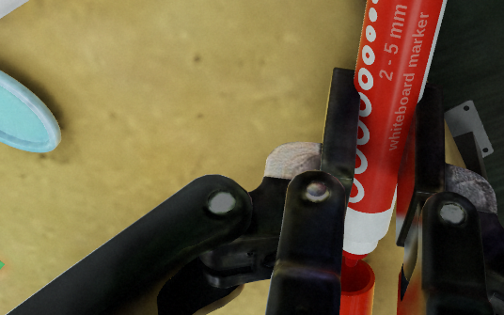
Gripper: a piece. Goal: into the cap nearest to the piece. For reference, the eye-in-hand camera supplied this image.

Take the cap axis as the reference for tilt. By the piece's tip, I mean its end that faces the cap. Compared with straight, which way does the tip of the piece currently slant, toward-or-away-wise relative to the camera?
Away from the camera

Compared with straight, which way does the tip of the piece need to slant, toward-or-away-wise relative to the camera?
Toward the camera

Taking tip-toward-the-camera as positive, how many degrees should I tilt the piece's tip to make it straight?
2 degrees

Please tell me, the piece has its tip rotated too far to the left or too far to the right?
Too far to the left.

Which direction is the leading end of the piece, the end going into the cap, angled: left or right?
left

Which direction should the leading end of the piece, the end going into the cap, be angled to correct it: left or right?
right

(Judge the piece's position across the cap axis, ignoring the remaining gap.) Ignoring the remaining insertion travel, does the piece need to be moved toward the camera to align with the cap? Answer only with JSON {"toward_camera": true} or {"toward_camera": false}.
{"toward_camera": true}
